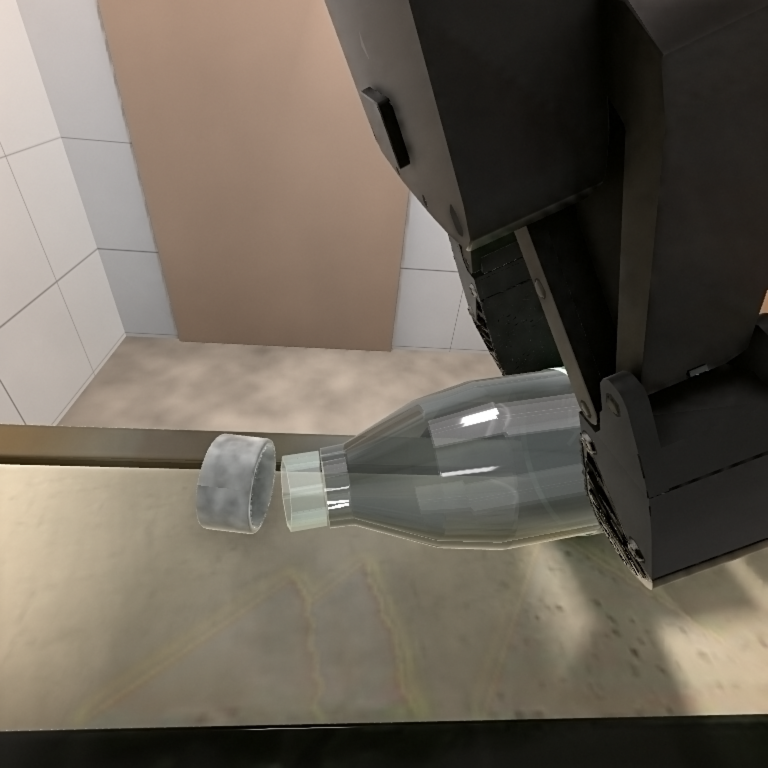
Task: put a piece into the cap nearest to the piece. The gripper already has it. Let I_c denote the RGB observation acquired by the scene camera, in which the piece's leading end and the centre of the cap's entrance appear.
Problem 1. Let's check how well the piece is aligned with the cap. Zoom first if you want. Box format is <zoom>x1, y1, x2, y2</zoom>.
<zoom>180, 280, 520, 620</zoom>
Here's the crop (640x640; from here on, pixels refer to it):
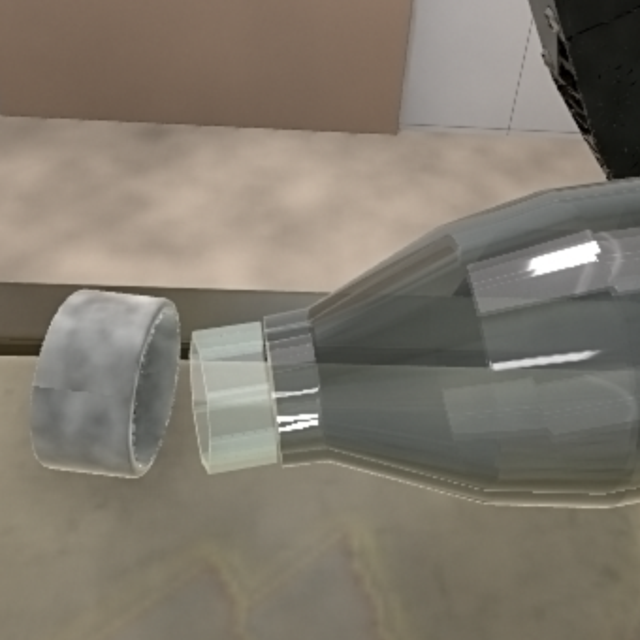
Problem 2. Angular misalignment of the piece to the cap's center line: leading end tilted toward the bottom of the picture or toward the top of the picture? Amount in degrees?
Down, 15°
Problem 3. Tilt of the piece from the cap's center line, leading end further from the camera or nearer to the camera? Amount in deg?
Nearer, 5°
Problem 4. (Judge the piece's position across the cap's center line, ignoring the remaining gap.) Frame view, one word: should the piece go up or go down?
up
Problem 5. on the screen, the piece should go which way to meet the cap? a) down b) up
b
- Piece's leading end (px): (200, 402)
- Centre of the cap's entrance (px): (157, 386)
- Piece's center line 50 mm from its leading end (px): (486, 356)
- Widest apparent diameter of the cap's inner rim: 156 px
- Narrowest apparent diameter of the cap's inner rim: 37 px
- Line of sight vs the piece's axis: 84°
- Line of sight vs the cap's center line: 76°
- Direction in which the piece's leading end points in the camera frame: [-0.98, 0.13, -0.14]
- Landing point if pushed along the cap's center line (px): (160, 397)
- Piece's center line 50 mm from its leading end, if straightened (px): (495, 435)
